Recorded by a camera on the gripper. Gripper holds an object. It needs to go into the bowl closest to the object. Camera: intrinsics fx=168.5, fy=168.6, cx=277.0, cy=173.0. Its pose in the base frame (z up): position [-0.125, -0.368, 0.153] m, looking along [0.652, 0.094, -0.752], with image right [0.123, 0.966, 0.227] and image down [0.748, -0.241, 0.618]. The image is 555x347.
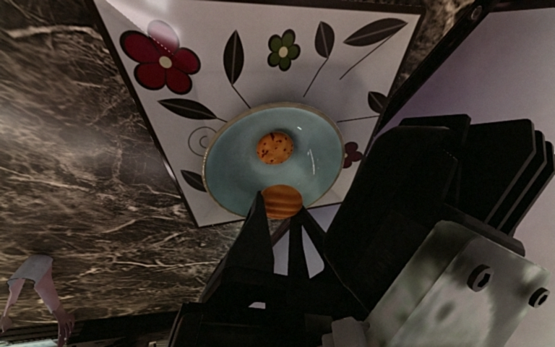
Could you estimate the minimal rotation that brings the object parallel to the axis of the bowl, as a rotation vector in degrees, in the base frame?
[-11, 2, 0]

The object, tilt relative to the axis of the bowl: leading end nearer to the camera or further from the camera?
Further

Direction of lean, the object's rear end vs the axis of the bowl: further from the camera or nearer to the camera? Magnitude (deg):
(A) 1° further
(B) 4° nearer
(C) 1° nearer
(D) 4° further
B

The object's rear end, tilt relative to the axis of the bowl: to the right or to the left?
Left

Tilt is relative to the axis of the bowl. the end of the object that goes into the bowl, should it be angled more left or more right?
left

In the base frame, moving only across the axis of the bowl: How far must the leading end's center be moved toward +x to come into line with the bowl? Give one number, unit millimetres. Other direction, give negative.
-17.5

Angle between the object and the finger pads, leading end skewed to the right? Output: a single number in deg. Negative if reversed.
0

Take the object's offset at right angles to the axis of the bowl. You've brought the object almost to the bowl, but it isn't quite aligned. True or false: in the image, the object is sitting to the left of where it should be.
True

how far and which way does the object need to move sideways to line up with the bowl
5.1 mm right

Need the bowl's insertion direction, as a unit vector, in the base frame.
[0.00, 0.00, -1.00]

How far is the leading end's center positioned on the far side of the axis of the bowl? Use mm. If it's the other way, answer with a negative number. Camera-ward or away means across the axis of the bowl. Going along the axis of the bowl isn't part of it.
17.0

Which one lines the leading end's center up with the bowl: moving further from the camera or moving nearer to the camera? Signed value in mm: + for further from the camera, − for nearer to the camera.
-17.0

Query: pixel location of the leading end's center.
[279, 200]

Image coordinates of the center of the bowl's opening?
[277, 176]

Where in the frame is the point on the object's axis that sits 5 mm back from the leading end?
[280, 204]

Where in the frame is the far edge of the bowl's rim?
[290, 213]

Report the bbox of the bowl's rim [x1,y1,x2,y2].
[205, 107, 340, 218]

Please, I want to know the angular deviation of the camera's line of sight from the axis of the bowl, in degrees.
42

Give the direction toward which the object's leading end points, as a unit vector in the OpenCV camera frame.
[-0.03, -0.62, 0.78]

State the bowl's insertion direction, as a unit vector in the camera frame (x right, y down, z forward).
[-0.23, -0.62, 0.75]

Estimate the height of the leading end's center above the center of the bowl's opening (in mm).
12.0

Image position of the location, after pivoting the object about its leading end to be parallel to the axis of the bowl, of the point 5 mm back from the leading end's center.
[281, 204]

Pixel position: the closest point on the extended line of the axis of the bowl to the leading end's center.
[281, 185]

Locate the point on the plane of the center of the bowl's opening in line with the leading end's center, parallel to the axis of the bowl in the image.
[276, 190]
